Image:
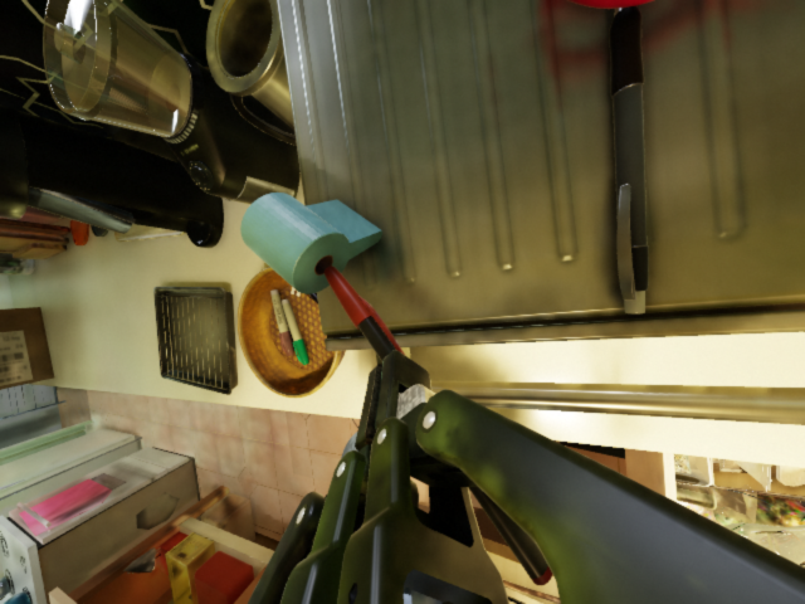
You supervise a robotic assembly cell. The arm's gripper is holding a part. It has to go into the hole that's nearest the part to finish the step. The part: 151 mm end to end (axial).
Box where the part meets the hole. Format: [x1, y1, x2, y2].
[290, 210, 420, 340]
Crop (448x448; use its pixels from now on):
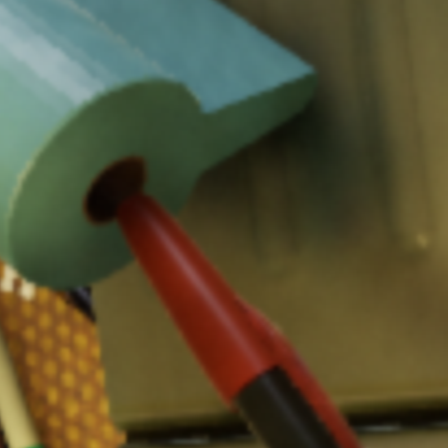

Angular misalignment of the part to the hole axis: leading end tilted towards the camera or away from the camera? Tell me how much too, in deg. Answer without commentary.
Away, 3°
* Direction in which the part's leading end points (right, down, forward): [-0.59, -0.74, 0.33]
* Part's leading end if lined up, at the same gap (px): (130, 201)
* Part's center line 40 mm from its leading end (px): (272, 405)
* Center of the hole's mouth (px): (116, 190)

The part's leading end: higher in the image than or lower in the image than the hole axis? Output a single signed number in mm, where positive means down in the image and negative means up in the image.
0

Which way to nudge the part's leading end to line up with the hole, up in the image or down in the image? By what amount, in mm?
0 mm
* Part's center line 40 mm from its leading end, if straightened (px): (323, 361)

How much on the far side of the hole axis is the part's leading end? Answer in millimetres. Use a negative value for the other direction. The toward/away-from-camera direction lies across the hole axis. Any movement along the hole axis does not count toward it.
2
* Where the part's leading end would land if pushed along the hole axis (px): (119, 195)
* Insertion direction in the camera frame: [-0.76, -0.59, 0.27]
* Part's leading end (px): (133, 206)
